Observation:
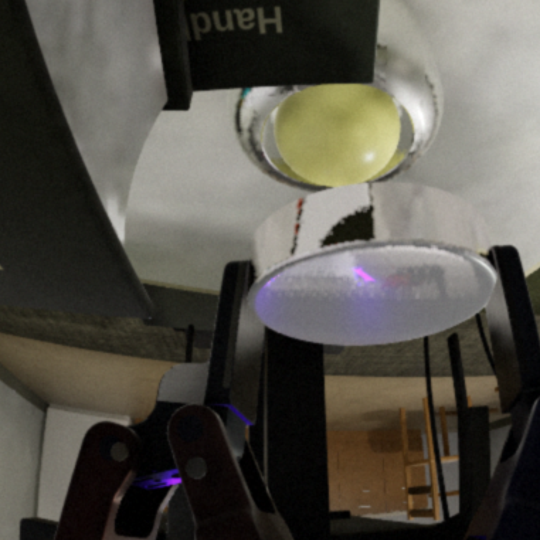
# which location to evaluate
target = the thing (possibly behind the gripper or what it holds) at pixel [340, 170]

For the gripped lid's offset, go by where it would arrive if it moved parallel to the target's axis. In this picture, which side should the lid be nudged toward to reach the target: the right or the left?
It should be nudged toward the left.

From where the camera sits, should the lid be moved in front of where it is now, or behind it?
behind

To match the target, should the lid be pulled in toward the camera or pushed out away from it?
Pushed out
